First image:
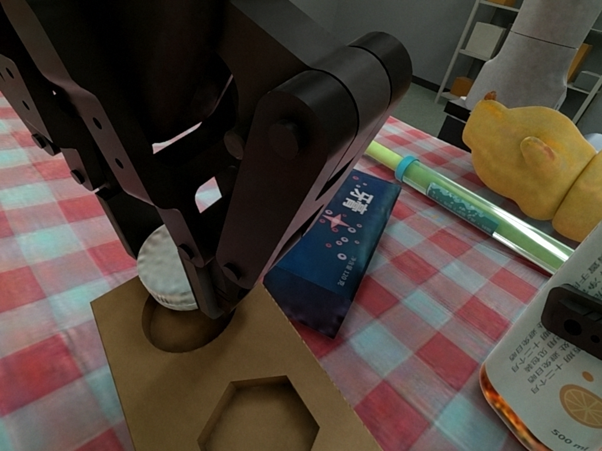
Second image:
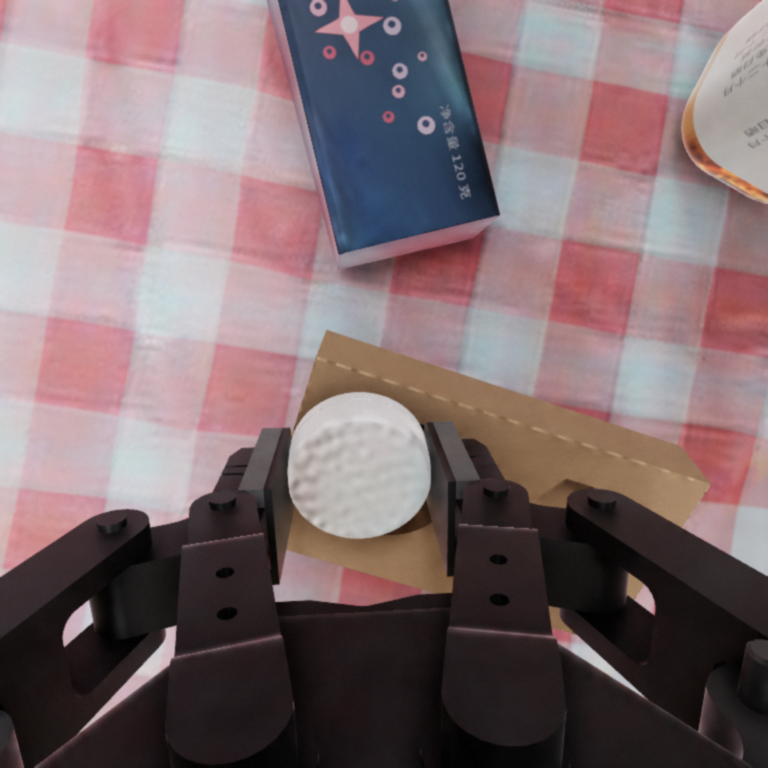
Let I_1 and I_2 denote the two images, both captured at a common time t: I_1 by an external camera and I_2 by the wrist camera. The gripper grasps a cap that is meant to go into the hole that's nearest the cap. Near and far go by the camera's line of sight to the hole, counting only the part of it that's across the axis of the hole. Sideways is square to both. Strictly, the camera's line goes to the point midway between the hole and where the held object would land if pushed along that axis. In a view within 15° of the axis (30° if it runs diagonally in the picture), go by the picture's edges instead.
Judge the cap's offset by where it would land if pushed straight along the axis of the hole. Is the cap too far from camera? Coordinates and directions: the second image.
No

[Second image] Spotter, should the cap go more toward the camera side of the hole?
No

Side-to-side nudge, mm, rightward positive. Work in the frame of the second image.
8.4 mm

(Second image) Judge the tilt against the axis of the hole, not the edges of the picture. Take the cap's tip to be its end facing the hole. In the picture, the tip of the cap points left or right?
left
